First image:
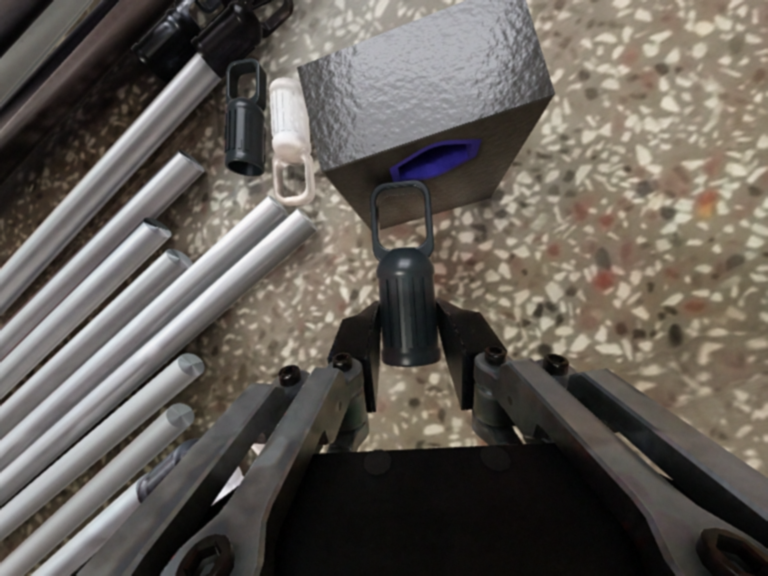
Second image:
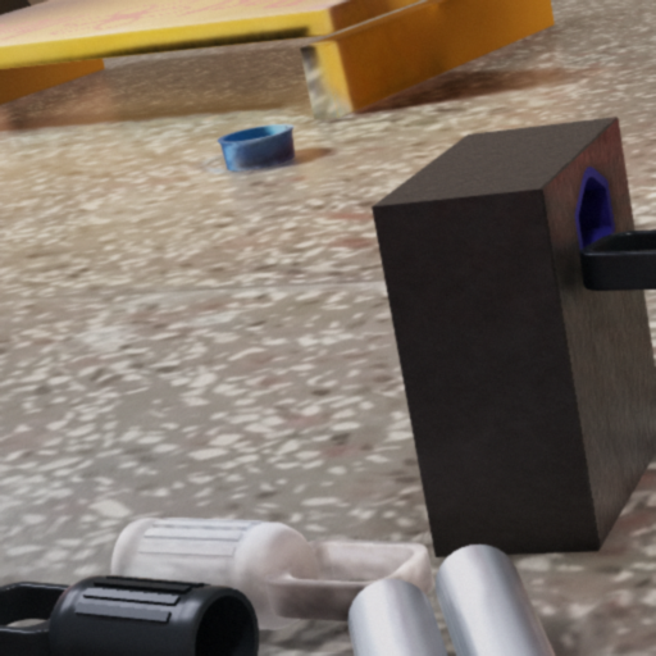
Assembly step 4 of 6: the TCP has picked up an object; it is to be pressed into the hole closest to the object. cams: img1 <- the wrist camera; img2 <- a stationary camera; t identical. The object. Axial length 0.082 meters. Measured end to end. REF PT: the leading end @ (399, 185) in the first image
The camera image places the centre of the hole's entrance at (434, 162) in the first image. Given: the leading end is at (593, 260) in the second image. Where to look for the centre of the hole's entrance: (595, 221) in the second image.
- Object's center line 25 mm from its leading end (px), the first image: (402, 237)
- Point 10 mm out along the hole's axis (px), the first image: (439, 183)
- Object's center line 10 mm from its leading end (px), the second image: (628, 259)
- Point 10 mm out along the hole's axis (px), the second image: (631, 218)
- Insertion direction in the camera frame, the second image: [-0.92, 0.08, 0.38]
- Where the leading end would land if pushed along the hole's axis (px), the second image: (584, 261)
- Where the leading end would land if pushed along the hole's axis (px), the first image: (397, 180)

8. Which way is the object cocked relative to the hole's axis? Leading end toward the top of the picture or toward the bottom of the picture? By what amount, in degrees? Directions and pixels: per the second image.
3 deg up

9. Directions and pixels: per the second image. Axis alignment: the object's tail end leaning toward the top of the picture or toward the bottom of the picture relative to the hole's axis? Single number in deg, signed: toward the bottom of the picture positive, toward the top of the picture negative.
3

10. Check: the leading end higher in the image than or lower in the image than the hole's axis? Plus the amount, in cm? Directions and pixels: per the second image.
1.03 cm lower

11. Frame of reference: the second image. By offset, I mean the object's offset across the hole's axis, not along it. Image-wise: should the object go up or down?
Up

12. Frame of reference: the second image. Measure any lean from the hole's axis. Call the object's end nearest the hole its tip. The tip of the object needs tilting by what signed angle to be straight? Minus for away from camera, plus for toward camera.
+10°

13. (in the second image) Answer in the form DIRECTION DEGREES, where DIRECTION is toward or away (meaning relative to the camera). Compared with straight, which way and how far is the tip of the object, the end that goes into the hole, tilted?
away 10

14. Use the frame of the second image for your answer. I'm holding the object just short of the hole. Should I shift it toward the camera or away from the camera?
I should shift it away from the camera.

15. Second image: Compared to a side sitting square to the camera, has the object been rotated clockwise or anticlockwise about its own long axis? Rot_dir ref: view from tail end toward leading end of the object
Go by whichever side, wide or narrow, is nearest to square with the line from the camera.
Anticlockwise

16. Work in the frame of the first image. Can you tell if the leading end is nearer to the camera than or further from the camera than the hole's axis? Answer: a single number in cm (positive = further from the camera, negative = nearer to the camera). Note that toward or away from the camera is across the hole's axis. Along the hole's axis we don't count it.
0.52

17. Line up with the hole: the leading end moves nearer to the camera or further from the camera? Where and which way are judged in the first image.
Nearer
